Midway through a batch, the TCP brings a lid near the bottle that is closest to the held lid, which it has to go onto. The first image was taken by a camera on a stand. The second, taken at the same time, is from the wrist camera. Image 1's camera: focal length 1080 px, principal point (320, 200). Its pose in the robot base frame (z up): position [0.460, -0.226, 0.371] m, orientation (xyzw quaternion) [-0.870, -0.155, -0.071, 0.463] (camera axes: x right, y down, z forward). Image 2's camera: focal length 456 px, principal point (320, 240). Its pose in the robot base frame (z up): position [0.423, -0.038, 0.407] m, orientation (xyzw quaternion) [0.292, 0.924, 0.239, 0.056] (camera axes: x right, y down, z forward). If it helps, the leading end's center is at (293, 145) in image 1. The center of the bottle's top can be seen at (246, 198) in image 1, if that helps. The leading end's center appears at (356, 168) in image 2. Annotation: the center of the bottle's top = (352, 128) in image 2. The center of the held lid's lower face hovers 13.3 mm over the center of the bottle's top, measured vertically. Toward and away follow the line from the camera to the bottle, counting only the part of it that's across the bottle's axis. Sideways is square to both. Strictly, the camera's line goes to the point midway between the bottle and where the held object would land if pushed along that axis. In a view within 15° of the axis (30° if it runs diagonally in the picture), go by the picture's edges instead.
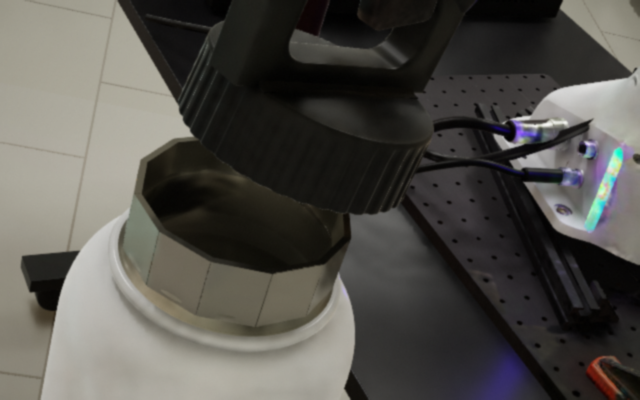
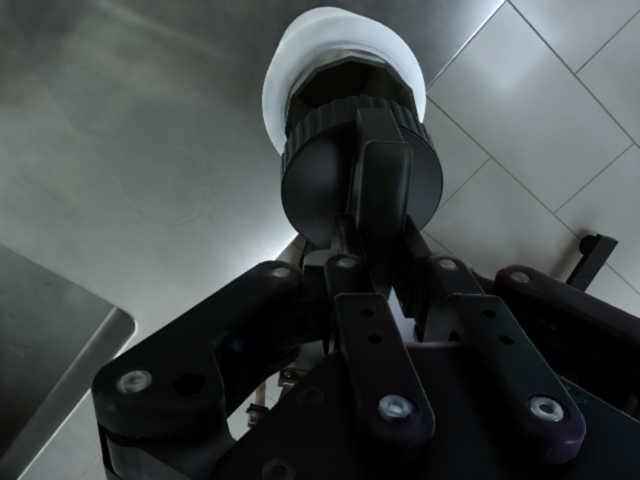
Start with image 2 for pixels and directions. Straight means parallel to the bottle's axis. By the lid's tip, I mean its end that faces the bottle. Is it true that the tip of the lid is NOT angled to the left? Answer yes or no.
yes
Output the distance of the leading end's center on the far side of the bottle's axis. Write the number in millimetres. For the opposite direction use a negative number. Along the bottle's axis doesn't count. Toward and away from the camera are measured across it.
14.4
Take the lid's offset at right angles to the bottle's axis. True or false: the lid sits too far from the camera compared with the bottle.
True
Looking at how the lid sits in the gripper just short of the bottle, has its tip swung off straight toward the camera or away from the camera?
Its tip has swung 11° toward the camera.
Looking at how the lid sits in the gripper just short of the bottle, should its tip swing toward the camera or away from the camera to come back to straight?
Its tip should swing 11° away from the camera.
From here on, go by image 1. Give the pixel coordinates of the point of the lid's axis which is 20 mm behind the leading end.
(322, 84)
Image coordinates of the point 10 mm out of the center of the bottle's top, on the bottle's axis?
(254, 169)
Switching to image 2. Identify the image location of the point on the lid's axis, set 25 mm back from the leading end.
(363, 200)
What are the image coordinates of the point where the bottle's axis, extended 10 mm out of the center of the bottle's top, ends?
(354, 134)
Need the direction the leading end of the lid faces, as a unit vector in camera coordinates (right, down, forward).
[-0.04, -0.64, 0.76]
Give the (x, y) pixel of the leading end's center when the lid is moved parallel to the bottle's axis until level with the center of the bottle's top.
(353, 159)
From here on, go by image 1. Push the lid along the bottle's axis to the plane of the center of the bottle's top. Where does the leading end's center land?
(281, 183)
